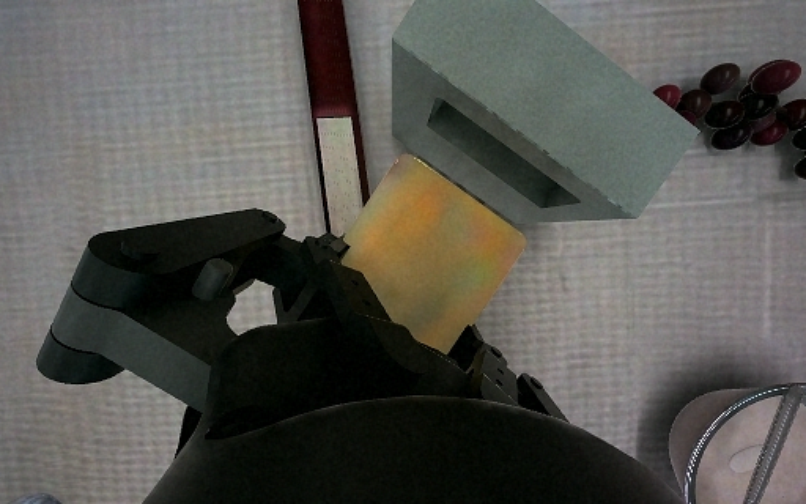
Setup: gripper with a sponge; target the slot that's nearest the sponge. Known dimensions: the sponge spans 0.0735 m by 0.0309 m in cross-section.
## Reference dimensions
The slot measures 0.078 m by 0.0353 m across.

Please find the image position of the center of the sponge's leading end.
[461, 197]

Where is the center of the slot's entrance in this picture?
[496, 160]

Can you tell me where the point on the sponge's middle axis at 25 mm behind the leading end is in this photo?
[433, 238]

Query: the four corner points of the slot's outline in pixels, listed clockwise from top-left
[436, 94], [583, 202], [541, 208], [426, 125]

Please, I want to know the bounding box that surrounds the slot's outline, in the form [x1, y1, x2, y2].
[426, 94, 583, 208]

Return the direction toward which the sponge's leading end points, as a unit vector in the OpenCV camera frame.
[0.56, -0.83, -0.03]

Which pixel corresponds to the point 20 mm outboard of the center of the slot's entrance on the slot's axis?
[473, 194]

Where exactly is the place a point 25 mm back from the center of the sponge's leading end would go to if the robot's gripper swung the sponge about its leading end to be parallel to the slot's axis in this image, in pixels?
[433, 238]

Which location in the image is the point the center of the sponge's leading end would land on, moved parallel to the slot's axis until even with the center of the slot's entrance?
[487, 159]

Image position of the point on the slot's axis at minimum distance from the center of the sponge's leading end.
[469, 200]

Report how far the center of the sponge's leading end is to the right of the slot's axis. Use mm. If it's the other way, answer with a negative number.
-4

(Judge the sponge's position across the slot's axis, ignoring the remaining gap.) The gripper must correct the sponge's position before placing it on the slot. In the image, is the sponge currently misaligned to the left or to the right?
To the left

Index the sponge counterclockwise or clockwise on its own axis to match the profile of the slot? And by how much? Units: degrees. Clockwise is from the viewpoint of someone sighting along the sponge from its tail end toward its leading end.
2° counterclockwise

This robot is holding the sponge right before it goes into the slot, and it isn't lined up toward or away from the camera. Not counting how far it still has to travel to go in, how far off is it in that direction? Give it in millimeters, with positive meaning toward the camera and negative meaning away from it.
-5 mm

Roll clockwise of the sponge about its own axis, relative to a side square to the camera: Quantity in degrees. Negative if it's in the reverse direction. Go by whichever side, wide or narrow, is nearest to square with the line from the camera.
10

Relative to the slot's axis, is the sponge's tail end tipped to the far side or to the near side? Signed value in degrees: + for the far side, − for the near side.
-1
